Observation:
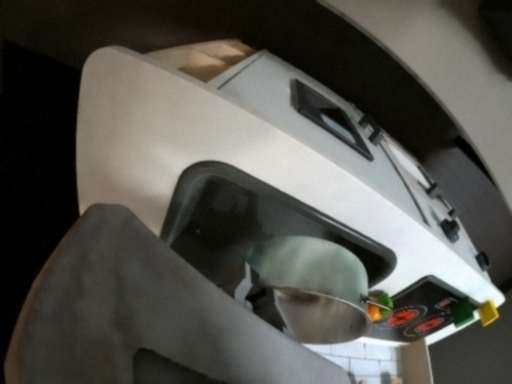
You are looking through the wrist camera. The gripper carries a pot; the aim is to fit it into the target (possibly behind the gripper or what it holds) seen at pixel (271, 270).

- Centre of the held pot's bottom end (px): [305, 270]
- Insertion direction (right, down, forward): [0.13, -0.60, 0.79]
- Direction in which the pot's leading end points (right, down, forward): [0.28, -0.63, 0.73]
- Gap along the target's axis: 18.7 mm
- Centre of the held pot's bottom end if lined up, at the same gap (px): [269, 285]
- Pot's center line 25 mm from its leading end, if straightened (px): [305, 294]
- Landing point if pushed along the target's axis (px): [305, 254]
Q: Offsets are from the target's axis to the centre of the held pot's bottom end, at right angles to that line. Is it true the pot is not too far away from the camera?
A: Yes
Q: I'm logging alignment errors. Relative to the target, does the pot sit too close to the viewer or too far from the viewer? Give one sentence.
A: It sits too close to the viewer.
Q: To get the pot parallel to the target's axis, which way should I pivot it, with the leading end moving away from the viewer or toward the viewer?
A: Away
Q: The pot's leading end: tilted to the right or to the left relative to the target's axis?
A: Right
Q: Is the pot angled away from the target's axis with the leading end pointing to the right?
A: Yes
